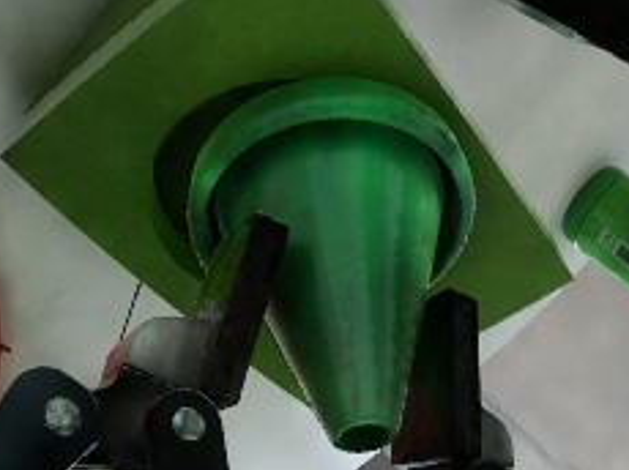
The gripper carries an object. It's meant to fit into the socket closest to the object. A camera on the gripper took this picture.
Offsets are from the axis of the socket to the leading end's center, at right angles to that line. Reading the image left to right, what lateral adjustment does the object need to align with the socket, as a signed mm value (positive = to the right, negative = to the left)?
-11.2 mm

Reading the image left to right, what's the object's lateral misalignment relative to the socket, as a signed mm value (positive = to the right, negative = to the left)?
+11.2 mm

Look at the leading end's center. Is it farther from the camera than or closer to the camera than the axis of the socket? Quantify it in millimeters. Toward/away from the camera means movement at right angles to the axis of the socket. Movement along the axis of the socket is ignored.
0.9 mm closer
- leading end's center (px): (330, 200)
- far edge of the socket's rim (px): (297, 303)
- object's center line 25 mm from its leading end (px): (340, 268)
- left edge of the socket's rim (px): (149, 215)
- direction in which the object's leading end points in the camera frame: [-0.11, -0.51, 0.85]
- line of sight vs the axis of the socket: 37°
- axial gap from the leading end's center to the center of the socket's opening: 0.6 mm
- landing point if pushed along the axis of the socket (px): (330, 199)
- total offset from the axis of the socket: 11.2 mm
